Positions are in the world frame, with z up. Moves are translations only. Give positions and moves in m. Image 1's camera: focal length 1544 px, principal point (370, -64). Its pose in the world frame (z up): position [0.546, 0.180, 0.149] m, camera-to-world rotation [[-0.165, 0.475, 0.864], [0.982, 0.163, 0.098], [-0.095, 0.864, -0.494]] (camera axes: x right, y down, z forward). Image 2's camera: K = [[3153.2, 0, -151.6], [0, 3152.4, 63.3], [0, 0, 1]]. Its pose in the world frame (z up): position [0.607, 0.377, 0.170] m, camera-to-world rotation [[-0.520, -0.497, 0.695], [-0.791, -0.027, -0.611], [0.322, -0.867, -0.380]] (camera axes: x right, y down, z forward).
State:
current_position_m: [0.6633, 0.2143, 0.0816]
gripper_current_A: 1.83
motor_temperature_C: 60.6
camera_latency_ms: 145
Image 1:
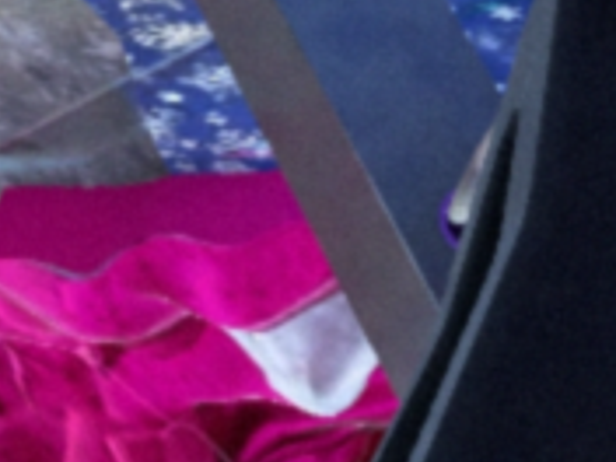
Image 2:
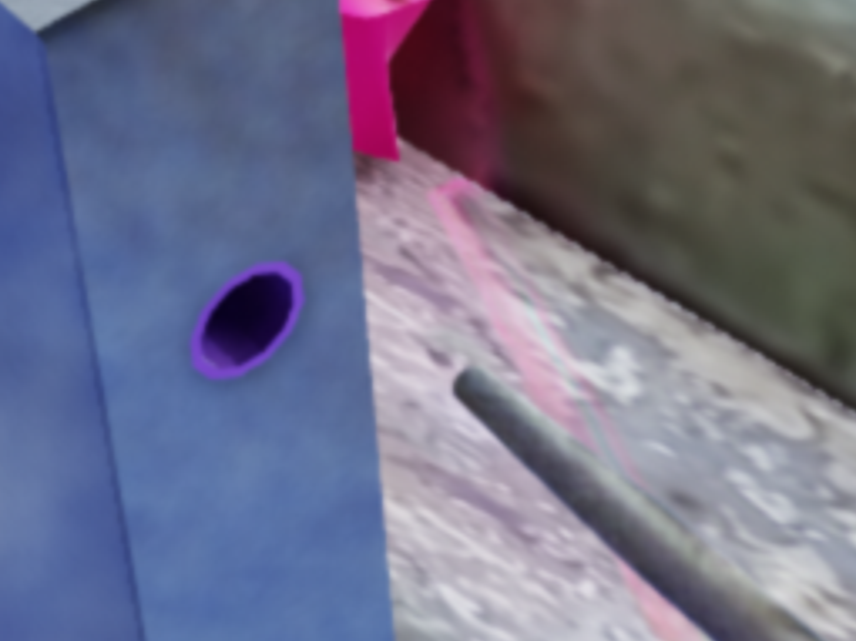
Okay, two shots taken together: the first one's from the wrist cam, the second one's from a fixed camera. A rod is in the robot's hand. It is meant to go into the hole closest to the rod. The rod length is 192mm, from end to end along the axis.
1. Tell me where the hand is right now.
[0.6633, 0.2143, 0.0816]
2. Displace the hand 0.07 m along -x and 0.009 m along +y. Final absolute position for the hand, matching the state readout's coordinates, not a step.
[0.5933, 0.2233, 0.0816]
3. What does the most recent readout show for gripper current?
1.83 A
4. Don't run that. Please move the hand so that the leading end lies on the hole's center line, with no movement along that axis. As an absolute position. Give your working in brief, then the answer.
Now at [0.6633, 0.2143, 0.0816]
Move by [0.0000, 0.0053, -0.0050]
x: 0.6633 + 0.0000 = 0.6633
y: 0.2143 + 0.0053 = 0.2196
z: 0.0816 - 0.0050 = 0.0766
Final answer: [0.6633, 0.2196, 0.0766]
